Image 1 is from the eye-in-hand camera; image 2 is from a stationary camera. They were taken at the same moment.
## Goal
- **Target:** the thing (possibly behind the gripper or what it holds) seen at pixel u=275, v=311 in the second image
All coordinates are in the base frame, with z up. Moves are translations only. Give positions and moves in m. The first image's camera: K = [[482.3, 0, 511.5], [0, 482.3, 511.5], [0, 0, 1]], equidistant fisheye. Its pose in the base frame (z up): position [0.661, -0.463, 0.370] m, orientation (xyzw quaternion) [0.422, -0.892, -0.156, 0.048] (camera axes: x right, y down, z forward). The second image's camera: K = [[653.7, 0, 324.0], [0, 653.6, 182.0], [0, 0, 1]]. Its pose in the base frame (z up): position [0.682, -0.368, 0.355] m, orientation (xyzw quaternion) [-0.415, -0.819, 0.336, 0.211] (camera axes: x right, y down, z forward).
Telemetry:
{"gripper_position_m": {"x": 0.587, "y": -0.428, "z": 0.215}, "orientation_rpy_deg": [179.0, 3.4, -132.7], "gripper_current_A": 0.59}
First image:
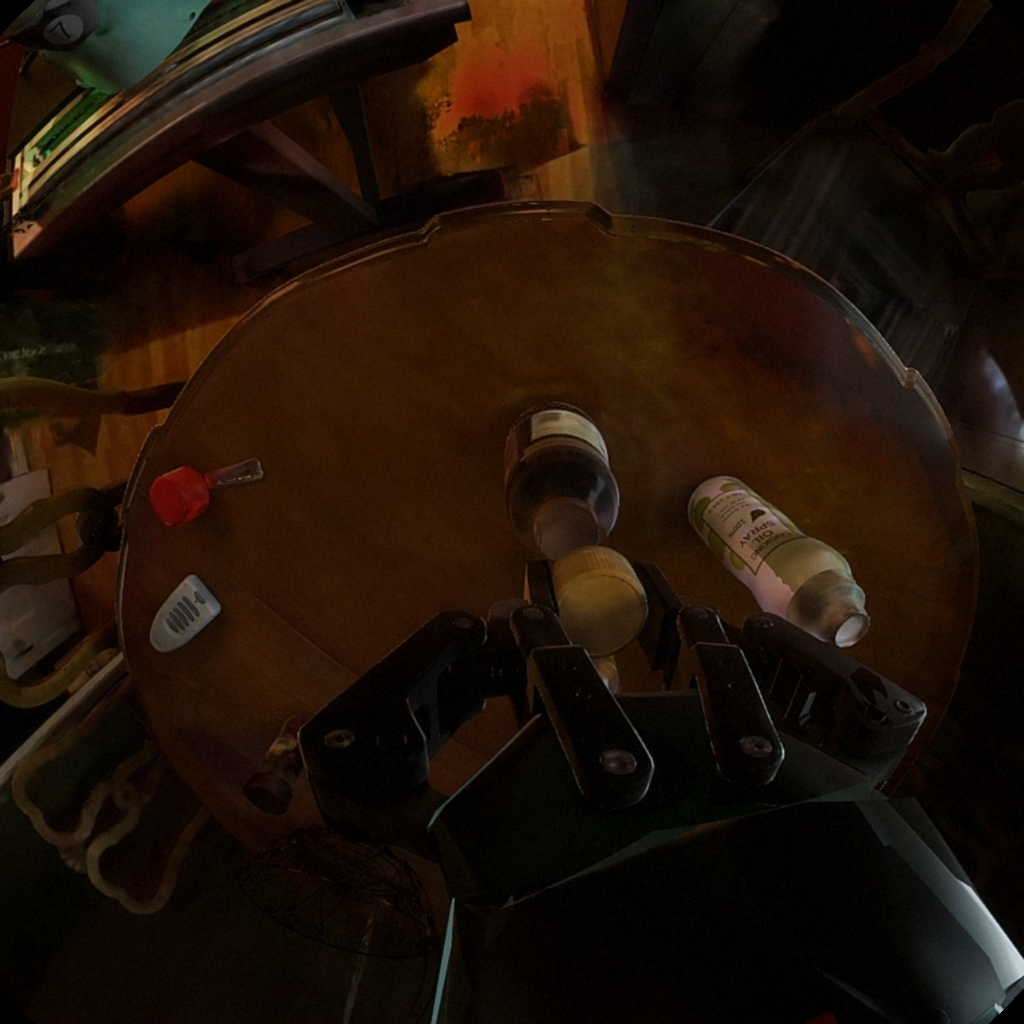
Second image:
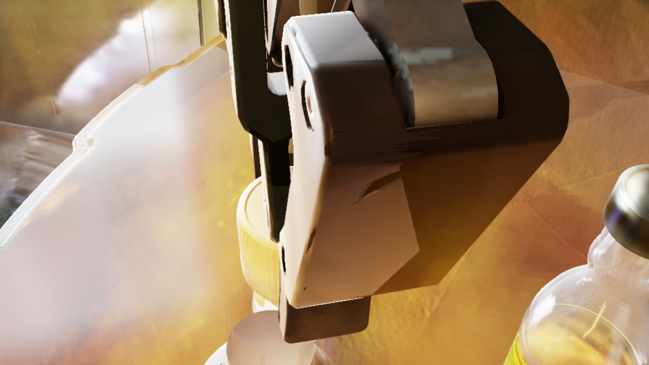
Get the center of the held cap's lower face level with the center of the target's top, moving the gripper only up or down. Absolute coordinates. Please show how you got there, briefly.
Now at {"x": 0.587, "y": -0.428, "z": 0.215}
Move by {"x": 0.000, "y": 0.000, "z": -0.012}
x: 0.587 + 0.000 = 0.587
y: -0.428 + 0.000 = -0.428
z: 0.215 - 0.012 = 0.203
=> {"x": 0.587, "y": -0.428, "z": 0.203}
